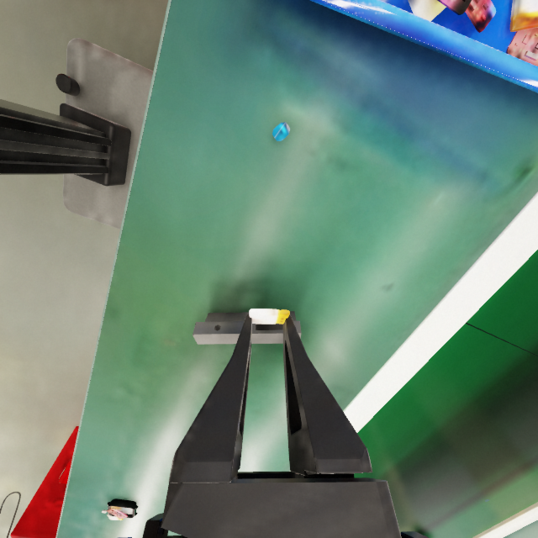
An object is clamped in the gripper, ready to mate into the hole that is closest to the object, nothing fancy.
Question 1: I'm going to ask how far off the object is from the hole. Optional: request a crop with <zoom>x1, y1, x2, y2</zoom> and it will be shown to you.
<zoom>220, 260, 340, 380</zoom>
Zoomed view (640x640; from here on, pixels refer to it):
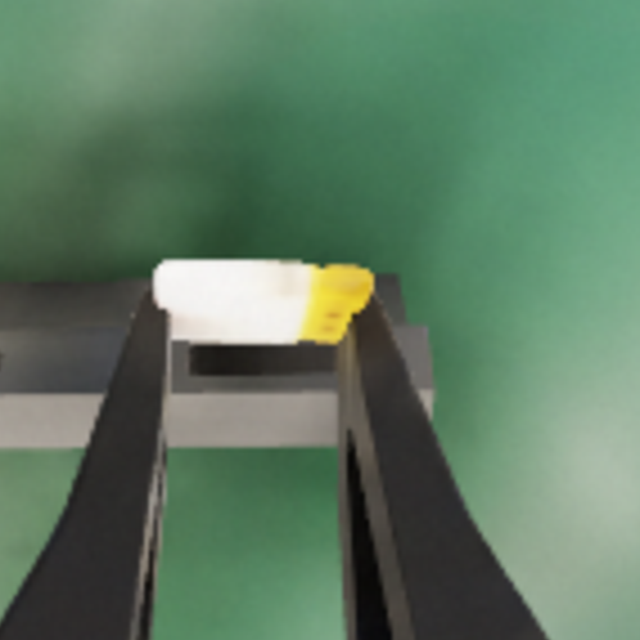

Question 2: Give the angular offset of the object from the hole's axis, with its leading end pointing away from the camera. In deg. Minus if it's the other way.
15

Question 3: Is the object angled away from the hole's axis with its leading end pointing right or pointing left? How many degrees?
4° left

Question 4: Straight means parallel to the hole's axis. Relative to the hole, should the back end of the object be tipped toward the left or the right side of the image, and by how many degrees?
Toward the left side, 4 degrees

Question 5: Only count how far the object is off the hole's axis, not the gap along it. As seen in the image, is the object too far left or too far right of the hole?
Too far left

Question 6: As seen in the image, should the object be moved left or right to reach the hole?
Right

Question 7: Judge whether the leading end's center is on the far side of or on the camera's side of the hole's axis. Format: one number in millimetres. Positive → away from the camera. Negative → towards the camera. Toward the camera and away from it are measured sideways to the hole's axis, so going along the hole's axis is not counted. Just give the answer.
-14.3

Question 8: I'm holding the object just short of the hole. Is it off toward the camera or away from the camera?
It's off toward the camera.
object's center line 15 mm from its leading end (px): (261, 293)
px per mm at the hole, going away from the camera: 5.9
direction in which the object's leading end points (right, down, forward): [-0.05, 0.49, 0.87]
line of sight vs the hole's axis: 30°
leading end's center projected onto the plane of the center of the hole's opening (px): (259, 448)
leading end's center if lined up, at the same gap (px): (265, 236)
